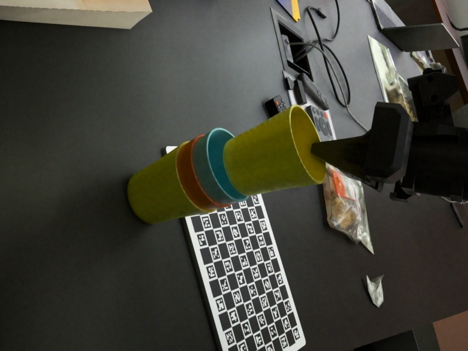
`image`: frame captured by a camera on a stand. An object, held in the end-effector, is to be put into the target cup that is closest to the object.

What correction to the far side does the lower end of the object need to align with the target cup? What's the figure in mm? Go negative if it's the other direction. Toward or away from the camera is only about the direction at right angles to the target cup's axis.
-3
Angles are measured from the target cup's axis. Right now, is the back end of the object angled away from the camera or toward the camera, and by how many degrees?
Away from the camera, 3 degrees
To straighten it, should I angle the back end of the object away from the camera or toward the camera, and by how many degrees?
Toward the camera, 3 degrees
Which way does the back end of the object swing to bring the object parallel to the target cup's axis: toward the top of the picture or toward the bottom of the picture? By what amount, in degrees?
2° up
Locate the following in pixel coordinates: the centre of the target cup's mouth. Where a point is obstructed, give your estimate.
[230, 164]
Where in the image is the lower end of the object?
[236, 168]
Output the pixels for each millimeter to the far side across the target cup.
0.5
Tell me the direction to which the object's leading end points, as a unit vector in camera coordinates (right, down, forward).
[-0.85, 0.29, 0.44]
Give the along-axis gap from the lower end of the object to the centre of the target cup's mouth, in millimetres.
3
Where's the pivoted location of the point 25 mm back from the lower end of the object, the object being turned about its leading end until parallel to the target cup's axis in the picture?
[257, 160]
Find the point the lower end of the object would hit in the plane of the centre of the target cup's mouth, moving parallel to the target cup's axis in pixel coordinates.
[234, 169]
